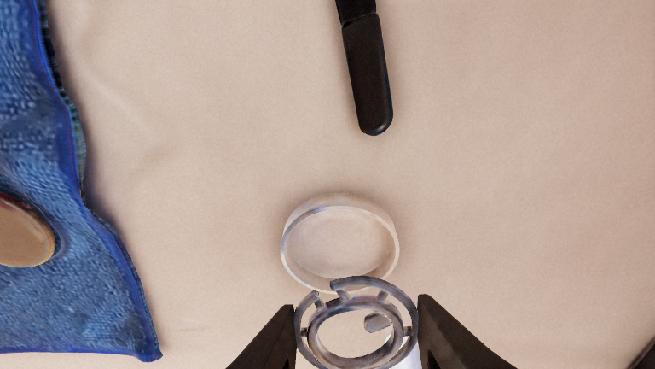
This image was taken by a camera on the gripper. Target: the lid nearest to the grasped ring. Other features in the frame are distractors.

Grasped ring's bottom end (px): (353, 326)
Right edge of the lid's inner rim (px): (395, 252)
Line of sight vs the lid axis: 44°
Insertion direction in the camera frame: [0.02, -0.54, 0.84]
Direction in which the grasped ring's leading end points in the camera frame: [0.03, -0.42, 0.91]
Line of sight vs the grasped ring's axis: 46°
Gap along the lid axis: 37.0 mm

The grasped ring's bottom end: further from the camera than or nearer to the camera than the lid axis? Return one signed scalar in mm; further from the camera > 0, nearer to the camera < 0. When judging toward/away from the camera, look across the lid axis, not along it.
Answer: -5.4

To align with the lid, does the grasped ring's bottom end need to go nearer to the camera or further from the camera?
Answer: Further

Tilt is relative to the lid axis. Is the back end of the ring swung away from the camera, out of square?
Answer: No
